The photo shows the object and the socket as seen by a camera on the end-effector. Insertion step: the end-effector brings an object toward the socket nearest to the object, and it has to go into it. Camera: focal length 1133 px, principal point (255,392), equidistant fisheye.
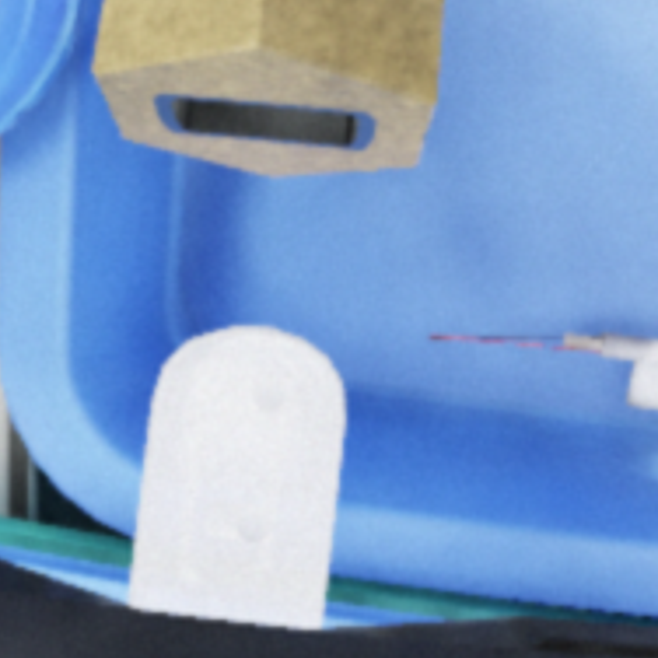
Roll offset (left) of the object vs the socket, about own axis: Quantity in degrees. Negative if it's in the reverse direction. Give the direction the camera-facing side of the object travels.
-27
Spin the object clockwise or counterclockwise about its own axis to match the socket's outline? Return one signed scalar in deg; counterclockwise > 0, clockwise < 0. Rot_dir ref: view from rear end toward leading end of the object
27
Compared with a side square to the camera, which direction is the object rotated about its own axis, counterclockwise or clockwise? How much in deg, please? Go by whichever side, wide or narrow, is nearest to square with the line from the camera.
24° clockwise
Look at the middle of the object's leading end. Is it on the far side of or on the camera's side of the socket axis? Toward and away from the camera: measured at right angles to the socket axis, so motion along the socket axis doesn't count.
Camera's side
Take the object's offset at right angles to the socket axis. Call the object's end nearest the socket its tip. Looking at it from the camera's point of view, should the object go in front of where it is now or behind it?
behind
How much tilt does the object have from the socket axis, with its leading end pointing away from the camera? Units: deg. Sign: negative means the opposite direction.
0
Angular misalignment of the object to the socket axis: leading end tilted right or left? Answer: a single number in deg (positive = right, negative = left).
0
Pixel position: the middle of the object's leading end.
(257,330)
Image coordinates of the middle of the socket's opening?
(265,122)
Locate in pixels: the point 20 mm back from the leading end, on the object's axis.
(237,504)
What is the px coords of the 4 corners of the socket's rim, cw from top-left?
(168,97), (360,115), (355,147), (179,130)
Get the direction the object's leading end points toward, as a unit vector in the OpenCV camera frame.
[0.11, -0.99, 0.10]
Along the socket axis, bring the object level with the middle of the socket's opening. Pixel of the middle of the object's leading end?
(284,102)
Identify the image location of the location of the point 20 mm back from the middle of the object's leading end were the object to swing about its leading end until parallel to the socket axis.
(237,504)
